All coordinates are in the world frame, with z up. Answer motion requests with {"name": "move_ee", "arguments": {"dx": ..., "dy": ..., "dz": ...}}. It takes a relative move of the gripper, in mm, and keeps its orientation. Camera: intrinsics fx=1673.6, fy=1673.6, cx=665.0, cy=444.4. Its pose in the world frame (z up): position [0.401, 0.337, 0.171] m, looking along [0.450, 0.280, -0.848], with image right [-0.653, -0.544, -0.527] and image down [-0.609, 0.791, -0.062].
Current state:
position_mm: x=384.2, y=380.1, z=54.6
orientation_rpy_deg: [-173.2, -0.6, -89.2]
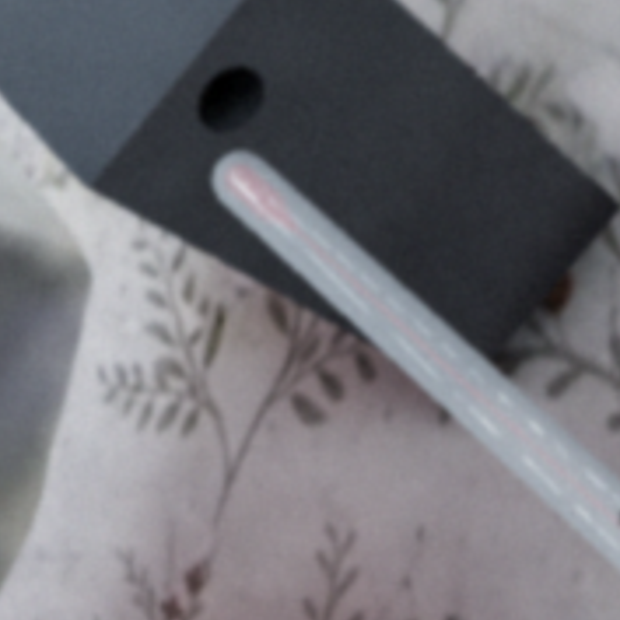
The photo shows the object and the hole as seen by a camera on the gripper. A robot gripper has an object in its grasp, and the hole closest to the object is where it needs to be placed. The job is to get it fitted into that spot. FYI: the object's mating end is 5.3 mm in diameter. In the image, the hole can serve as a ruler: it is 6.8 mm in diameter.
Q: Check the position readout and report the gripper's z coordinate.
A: 54.6 mm
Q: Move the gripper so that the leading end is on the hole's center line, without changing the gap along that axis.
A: {"name": "move_ee", "arguments": {"dx": 0.0, "dy": -5.0, "dz": -0.1}}
